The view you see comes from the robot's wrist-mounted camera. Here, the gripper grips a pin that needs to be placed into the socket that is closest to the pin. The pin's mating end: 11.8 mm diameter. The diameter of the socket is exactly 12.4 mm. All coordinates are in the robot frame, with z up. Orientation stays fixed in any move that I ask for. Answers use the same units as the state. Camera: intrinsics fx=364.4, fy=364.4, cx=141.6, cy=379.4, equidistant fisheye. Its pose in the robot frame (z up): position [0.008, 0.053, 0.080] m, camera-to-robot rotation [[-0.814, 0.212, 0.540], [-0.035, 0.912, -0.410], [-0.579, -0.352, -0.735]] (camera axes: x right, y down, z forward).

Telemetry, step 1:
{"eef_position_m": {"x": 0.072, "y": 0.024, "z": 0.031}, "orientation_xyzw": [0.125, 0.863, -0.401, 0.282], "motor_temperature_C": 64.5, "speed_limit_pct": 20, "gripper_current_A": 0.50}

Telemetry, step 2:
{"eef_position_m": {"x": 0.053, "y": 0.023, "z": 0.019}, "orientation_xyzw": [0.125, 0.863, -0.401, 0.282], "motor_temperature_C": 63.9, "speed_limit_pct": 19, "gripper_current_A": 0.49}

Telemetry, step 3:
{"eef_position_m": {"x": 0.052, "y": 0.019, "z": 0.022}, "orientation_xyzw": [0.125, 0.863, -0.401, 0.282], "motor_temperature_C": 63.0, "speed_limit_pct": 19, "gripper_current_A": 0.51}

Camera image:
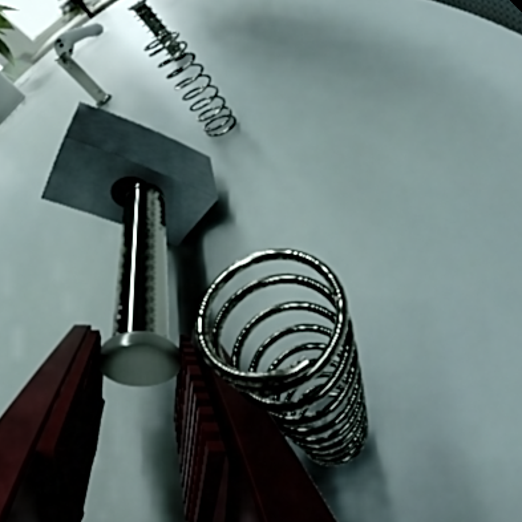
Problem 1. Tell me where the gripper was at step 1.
{"x": 0.072, "y": 0.024, "z": 0.031}
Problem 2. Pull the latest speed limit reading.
19%
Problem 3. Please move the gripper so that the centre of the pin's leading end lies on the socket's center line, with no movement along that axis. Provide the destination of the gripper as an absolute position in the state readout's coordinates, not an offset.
{"x": 0.055, "y": 0.019, "z": 0.025}
